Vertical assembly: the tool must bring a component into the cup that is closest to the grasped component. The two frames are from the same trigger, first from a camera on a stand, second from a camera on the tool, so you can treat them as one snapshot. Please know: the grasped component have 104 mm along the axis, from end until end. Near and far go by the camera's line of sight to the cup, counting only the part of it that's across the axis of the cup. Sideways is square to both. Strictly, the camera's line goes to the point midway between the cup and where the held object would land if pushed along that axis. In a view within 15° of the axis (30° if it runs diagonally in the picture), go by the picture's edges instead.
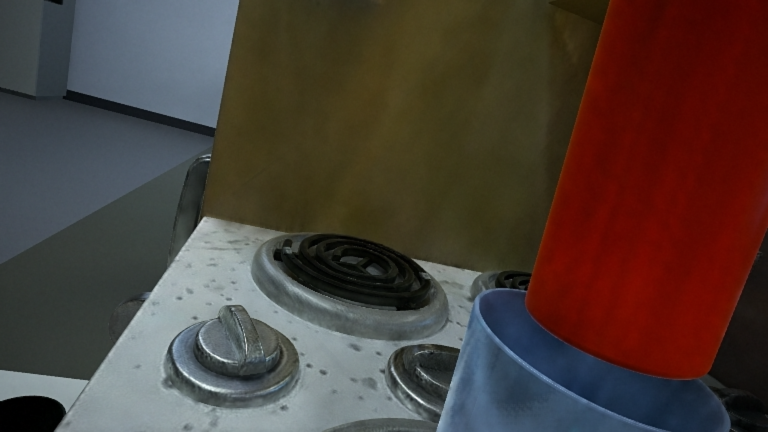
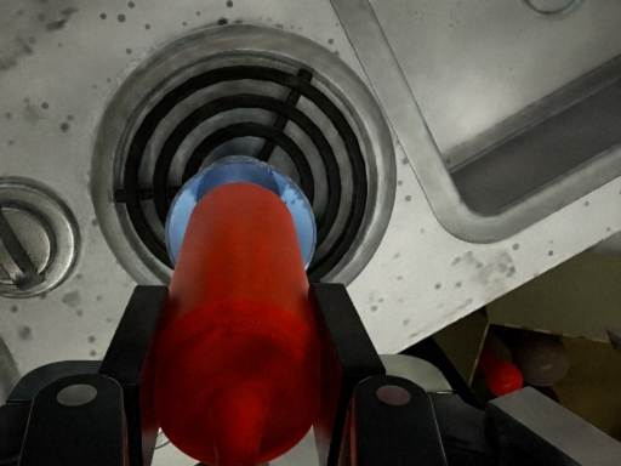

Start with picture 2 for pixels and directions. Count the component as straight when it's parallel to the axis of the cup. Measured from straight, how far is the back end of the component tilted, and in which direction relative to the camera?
5°, away from the camera

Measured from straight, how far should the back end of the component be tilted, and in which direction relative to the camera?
5°, toward the camera

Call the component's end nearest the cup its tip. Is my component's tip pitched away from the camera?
No.

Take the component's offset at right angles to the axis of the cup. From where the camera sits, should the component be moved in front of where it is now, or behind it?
behind

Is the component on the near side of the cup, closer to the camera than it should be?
Yes

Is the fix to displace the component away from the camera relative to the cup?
Yes
